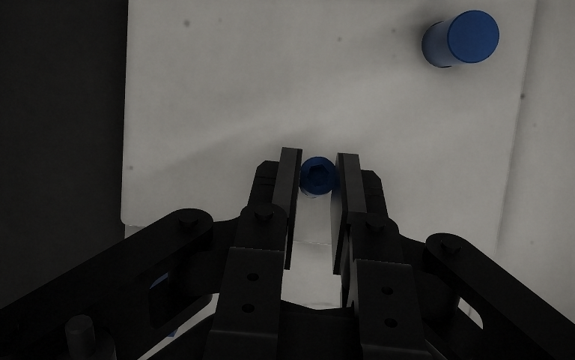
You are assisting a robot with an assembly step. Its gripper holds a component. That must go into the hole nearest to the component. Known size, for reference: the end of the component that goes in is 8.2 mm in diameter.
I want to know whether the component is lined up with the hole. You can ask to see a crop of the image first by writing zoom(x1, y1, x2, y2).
zoom(260, 140, 360, 240)
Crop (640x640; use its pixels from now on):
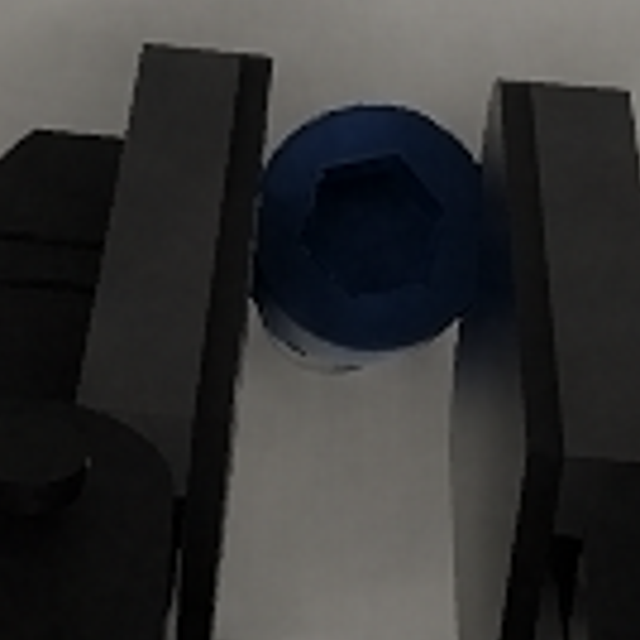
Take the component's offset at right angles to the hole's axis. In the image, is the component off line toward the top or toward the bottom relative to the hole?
Toward the top
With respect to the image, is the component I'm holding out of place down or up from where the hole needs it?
up
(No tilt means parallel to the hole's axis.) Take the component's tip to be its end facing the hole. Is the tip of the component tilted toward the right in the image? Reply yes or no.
no
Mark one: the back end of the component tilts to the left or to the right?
right
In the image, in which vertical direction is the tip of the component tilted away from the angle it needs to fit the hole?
Down
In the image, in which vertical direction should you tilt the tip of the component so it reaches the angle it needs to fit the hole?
Up
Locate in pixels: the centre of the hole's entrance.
(331, 301)
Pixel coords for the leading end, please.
(322, 288)
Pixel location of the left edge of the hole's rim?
(259, 301)
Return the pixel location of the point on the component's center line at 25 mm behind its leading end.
(365, 242)
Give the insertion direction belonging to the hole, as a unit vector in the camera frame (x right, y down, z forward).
[0.03, -0.18, 0.98]
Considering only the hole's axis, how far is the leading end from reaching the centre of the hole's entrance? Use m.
Can't tell exactly when looking along the axis: about 0.0000 to 0.0150 m. A look from the side would settle it.
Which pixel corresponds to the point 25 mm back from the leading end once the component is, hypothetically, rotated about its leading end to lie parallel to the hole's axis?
(327, 380)
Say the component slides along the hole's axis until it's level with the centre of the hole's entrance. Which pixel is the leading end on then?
(320, 259)
